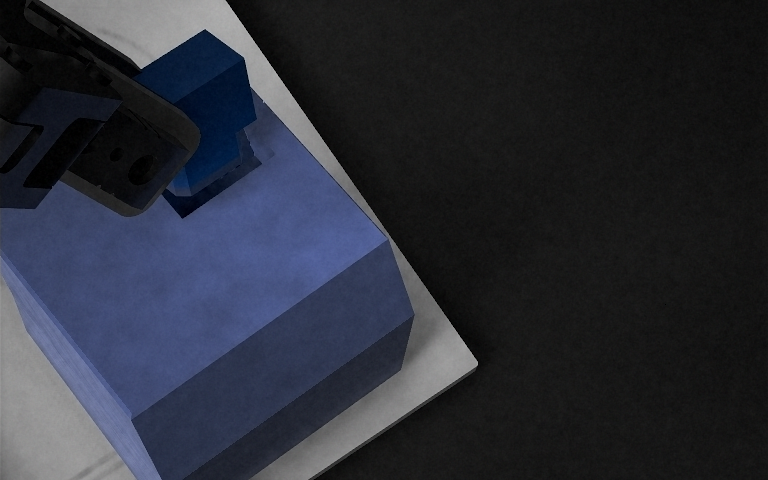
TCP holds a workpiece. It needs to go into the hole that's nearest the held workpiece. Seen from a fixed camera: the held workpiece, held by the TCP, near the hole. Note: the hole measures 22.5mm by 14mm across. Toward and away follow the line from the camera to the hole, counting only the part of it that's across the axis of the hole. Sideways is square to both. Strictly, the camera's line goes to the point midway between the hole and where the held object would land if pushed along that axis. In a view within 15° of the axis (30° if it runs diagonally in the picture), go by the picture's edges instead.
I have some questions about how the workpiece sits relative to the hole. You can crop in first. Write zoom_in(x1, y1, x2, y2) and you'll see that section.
zoom_in(50, 40, 350, 340)
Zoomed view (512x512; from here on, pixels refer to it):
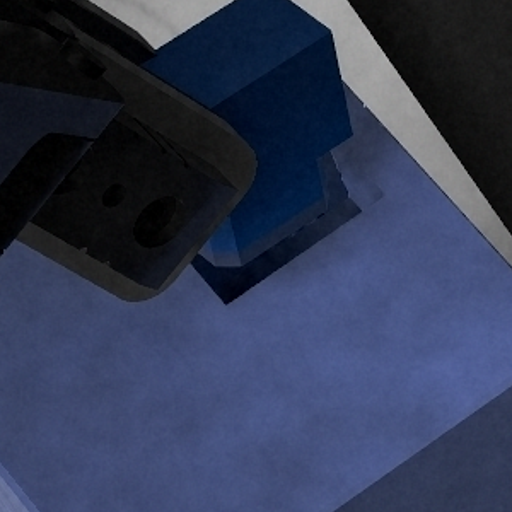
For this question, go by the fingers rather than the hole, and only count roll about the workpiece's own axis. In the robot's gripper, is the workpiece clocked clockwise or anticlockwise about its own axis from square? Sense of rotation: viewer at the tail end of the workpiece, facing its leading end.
Anticlockwise
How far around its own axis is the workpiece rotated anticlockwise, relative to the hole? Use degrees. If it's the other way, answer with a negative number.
6.7
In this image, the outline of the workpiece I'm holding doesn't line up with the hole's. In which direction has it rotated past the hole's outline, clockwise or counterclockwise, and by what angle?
Counterclockwise, 6.7°.
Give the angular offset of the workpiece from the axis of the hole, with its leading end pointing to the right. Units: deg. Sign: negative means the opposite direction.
-7.5
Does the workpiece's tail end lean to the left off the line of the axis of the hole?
No
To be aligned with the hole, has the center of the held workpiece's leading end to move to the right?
Yes
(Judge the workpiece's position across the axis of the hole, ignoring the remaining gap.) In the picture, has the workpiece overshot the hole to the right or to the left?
It has overshot to the left.
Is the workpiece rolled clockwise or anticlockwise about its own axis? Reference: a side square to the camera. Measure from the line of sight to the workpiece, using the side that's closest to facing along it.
Anticlockwise
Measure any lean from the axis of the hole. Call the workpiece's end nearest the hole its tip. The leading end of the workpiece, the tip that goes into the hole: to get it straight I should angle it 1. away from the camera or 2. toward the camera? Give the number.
1
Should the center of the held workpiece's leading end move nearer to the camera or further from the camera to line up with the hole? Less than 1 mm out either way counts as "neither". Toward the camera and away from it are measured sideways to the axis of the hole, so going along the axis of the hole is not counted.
Further
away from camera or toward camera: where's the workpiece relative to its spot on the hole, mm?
toward camera, 4.3 mm
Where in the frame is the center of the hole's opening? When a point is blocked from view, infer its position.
[273, 212]
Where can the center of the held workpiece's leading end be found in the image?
[262, 221]
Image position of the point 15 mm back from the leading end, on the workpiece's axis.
[240, 124]
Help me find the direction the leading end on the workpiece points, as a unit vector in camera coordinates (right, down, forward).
[0.12, 0.70, 0.70]
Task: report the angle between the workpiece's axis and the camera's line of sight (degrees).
47.6°
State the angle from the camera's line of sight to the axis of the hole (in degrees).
37.2°
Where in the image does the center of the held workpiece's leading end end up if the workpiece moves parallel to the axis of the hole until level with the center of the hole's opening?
[272, 245]
